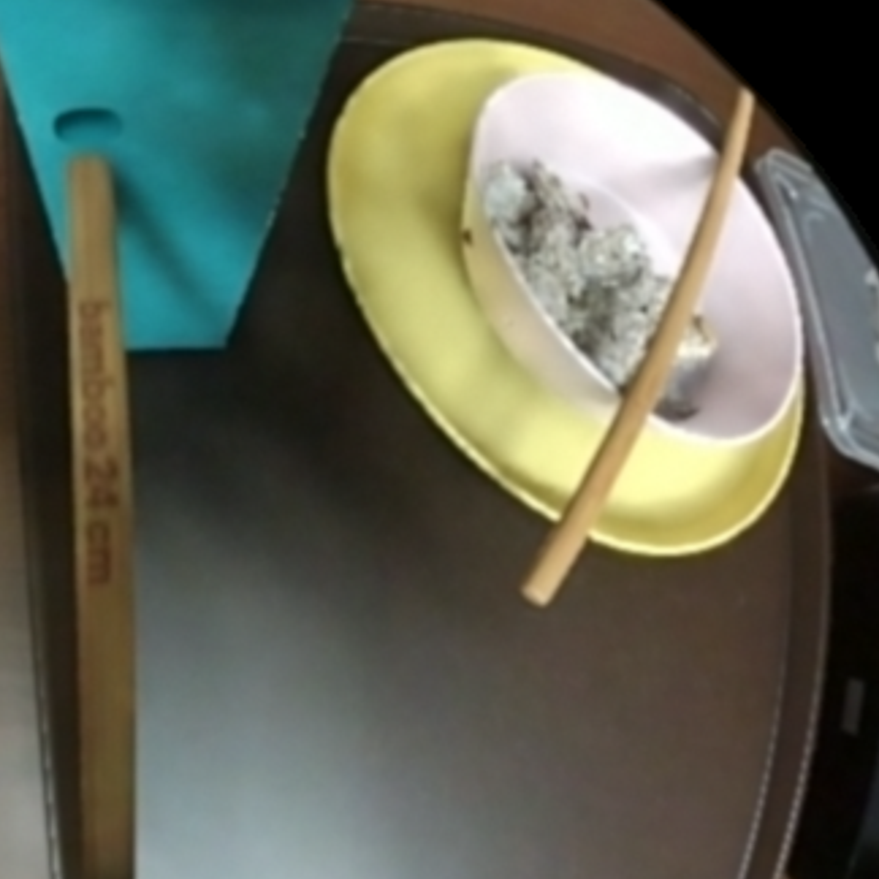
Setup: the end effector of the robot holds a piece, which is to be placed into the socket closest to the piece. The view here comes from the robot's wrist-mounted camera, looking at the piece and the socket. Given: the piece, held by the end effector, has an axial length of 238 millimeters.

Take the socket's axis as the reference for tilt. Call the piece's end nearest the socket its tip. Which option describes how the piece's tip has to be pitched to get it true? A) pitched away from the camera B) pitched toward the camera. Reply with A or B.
B
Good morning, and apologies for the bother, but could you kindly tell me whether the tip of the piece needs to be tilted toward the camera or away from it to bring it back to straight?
Toward
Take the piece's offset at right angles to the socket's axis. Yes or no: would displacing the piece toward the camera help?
Yes
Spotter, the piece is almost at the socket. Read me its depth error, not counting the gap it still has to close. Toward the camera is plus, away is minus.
-9 mm
